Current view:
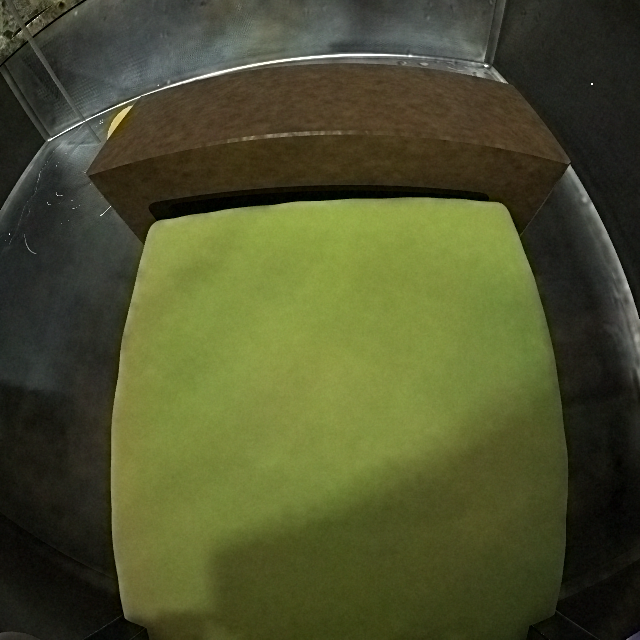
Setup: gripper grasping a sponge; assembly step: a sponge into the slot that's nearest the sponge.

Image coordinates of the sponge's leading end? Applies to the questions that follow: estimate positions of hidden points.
(327, 229)
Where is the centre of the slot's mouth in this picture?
(315, 223)
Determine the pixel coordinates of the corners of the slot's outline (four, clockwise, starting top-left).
(165, 205), (469, 196), (444, 250), (198, 254)
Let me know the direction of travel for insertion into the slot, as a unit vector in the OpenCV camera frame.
[0.02, -0.93, 0.38]
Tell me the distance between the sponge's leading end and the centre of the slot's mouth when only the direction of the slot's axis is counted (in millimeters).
10
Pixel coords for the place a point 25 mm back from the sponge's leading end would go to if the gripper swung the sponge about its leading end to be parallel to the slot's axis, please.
(326, 352)
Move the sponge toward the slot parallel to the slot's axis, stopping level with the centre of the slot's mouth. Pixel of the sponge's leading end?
(328, 195)
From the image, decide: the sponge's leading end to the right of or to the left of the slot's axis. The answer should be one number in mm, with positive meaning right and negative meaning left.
+3
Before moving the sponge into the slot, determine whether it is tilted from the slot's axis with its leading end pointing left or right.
Left
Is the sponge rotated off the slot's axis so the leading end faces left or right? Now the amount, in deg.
2° left
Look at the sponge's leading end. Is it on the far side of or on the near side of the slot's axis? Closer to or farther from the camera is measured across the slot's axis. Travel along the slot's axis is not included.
Near side
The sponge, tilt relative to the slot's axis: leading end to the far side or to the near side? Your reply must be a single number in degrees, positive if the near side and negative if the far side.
0
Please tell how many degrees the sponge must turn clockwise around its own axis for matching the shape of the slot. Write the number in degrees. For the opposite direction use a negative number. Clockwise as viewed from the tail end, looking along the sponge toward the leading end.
+1
